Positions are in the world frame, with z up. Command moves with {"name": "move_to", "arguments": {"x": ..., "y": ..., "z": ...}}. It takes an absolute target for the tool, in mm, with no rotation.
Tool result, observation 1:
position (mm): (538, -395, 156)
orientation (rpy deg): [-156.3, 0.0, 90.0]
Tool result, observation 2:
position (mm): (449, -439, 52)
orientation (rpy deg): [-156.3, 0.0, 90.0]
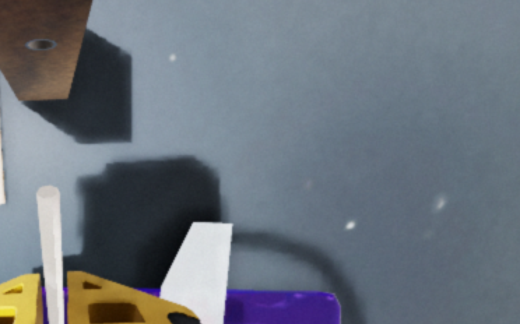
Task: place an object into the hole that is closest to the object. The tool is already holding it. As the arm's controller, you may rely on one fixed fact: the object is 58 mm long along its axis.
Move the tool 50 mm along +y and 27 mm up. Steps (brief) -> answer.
Now at (449, -439, 52)
Move by (0, 50, 27)
x: 449 + 0 = 449
y: -439 + 50 = -389
z: 52 + 27 = 79
Answer: {"name": "move_to", "arguments": {"x": 449, "y": -389, "z": 79}}
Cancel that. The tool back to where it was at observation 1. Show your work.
Now at (449, -439, 52)
Move by (89, 44, 104)
x: 449 + 89 = 538
y: -439 + 44 = -395
z: 52 + 104 = 156
Answer: {"name": "move_to", "arguments": {"x": 538, "y": -395, "z": 156}}
